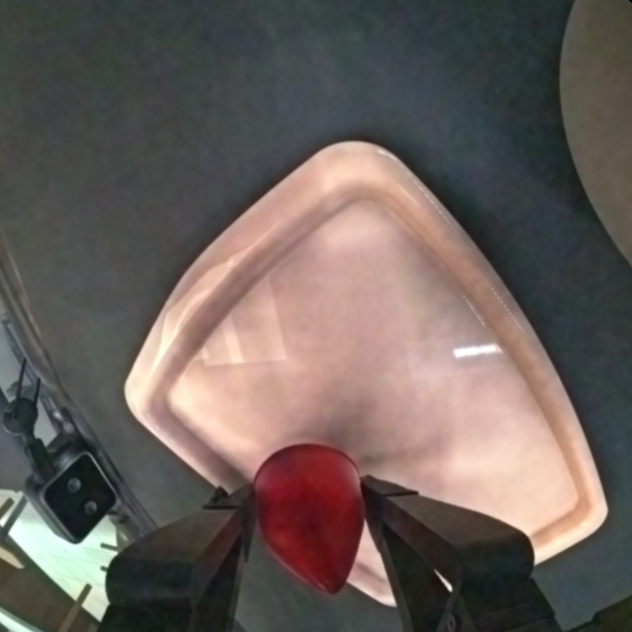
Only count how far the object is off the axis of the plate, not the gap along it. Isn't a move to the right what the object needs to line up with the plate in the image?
Yes

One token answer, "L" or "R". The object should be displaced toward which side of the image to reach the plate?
R

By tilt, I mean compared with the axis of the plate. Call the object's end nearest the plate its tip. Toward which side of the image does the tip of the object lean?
Left

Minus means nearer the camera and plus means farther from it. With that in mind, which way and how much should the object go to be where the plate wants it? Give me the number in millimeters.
+4.4 mm

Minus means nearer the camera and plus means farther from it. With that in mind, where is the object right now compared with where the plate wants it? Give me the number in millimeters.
-4.4 mm
